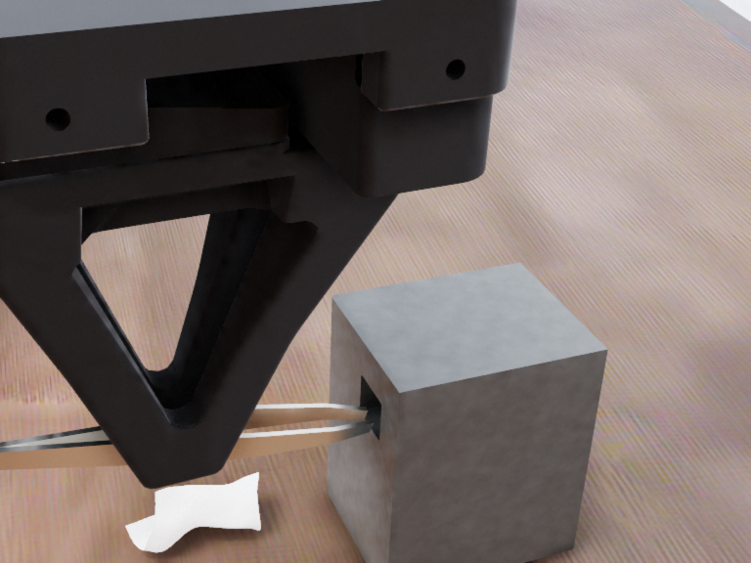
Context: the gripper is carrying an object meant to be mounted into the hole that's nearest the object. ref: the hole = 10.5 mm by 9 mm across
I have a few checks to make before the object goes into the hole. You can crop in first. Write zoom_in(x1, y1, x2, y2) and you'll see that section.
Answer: zoom_in(230, 320, 430, 520)
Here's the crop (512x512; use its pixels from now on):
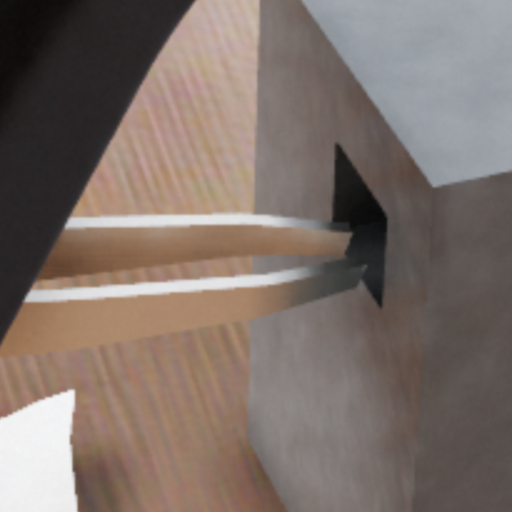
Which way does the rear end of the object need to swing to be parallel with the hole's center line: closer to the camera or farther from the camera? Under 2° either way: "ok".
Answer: farther
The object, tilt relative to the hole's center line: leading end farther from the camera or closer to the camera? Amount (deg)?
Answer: 6° farther
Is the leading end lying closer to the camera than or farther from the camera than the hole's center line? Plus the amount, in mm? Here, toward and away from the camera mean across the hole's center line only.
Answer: 1.2 mm closer
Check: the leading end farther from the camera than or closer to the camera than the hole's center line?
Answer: closer
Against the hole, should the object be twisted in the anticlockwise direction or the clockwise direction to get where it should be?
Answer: anticlockwise
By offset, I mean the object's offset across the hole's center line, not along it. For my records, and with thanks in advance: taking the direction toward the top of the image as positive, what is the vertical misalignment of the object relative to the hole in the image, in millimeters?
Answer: -2.2 mm
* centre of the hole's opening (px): (358, 224)
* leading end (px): (353, 255)
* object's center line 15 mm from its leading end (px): (170, 273)
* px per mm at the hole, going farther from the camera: 4.2
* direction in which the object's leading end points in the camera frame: [0.90, -0.04, 0.43]
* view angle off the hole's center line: 71°
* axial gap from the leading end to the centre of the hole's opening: 1.4 mm
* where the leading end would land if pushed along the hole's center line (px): (369, 251)
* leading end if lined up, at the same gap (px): (342, 228)
